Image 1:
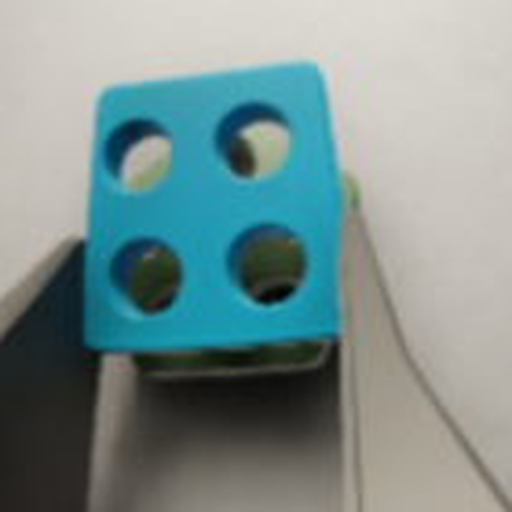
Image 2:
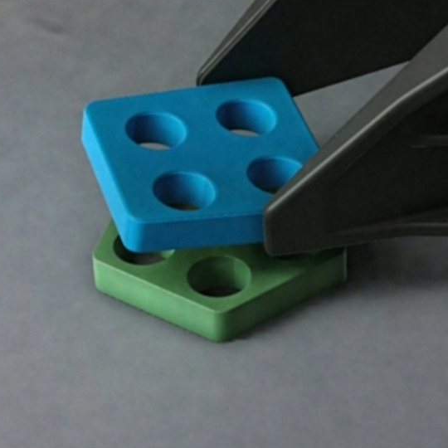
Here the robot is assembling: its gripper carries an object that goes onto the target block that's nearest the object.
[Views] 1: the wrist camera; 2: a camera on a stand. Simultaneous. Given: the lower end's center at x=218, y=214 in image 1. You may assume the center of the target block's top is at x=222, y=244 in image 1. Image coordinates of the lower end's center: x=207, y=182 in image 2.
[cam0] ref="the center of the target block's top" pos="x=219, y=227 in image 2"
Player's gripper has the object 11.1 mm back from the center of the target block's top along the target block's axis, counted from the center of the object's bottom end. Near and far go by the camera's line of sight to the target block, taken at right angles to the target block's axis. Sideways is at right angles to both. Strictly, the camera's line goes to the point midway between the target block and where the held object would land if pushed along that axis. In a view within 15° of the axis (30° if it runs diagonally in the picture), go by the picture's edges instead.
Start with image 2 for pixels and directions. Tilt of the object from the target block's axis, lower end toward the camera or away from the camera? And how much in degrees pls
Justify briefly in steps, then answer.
Lower end at x=207, y=182
10 mm back along its center line: x=211, y=144
If it were straight, that would be at x=204, y=143
The difference has a component of 0.7 px toward the camera
At about 3.03 px/mm, that's 0.7 / 3.03 = 0.2 mm
Its upper end leans asin(0.2 / 10) = 1° that way, so its lower end points away from the camera
Answer: Away, 1 deg

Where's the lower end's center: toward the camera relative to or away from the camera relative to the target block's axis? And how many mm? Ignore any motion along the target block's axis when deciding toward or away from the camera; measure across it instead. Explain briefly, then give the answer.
Image 2: lower end at x=207, y=182, target block at x=219, y=227
Image 1: lower end at x=218, y=214, target block at x=222, y=244
Let g be the gap along the axis, d the offset away from image 2's camera, and s the offset to the right in image 2
s ≈ -2.0 mm
In image 2 it looks 9.3 mm out along the axis: 0.77 g + 0.64 d = 9.3
In image 1 it looks 4.4 mm out along the axis: 0.36 g - 0.69 d - 0.63 s = 4.4
Solving: g = 11.1 mm, d = 1.2 mm
Answer: Away, 1.2 mm

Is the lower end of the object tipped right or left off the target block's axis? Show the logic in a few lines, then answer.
Lower end at x=207, y=182
10 mm back along its center line: x=211, y=144
If it were straight, that would be at x=204, y=143
The difference has a component of 7.0 px right
At about 4.95 px/mm, that's 7.0 / 4.95 = 1.4 mm
Its upper end leans asin(1.4 / 10) = 8° that way, so its lower end points left
Answer: Left

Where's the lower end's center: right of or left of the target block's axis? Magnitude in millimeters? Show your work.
Lower end at x=207, y=182, target block at x=219, y=227
Gap along the axis ≈ 11.1 mm
Pushed straight on, it lands at x=209, y=224
Its miss has a component of 9.7 px left
Scale that way ≈ 4.83 px/mm
Offset = 9.7 / 4.83 = 2.0 mm
Answer: Left, 2.0 mm

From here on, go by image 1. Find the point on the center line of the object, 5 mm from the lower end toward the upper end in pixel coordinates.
x=210, y=208

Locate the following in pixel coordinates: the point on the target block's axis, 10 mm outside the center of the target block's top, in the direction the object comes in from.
x=210, y=227

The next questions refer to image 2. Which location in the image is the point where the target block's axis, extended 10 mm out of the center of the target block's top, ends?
x=217, y=190

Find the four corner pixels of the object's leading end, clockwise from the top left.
x=73, y=131, x=276, y=106, x=345, y=235, x=132, y=265

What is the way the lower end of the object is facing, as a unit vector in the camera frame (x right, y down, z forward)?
[-0.11, 0.77, 0.63]

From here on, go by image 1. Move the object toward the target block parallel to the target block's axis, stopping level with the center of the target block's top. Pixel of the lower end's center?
x=231, y=235

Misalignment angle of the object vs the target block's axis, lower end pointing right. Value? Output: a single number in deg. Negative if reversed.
7

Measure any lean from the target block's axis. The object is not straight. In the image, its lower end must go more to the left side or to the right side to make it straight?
left
